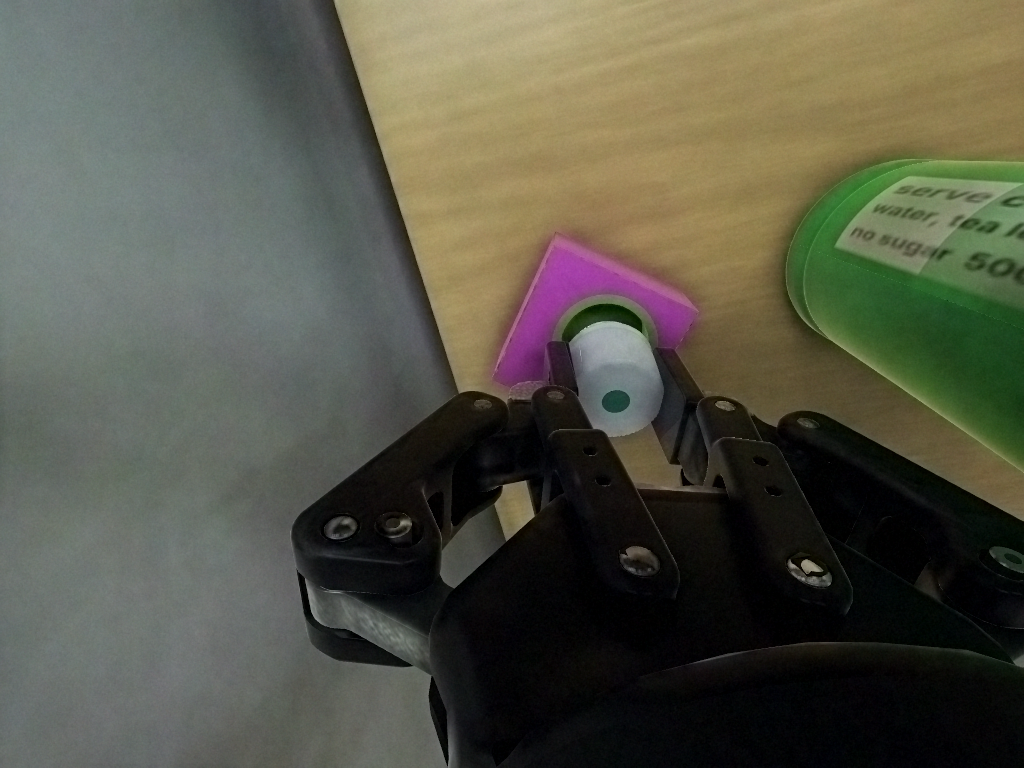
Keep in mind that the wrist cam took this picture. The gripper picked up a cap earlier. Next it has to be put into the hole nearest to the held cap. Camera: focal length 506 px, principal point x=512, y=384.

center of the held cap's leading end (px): x=605, y=353
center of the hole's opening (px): x=604, y=346
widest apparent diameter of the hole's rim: 89 px
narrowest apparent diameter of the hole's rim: 81 px
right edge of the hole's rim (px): x=648, y=336
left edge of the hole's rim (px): x=561, y=354
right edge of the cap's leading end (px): x=641, y=345
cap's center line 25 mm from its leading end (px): x=614, y=394
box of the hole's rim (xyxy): [560, 303, 648, 385]
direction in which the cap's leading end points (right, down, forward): [0.04, -0.57, 0.82]
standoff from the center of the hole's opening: 5.7 mm
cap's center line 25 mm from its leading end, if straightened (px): x=610, y=381
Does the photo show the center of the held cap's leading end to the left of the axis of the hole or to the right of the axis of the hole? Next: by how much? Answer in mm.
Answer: left, 0.2 mm
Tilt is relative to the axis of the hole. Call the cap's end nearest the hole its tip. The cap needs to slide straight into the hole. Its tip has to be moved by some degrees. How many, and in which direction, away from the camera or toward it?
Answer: 11 degrees, away from the camera.
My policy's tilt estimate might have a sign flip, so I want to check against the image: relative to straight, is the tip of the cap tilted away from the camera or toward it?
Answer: The tip is tilted toward the camera.
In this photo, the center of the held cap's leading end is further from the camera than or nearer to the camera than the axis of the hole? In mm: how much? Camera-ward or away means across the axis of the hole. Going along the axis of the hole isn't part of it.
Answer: further, 0.5 mm
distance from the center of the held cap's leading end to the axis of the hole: 0.6 mm
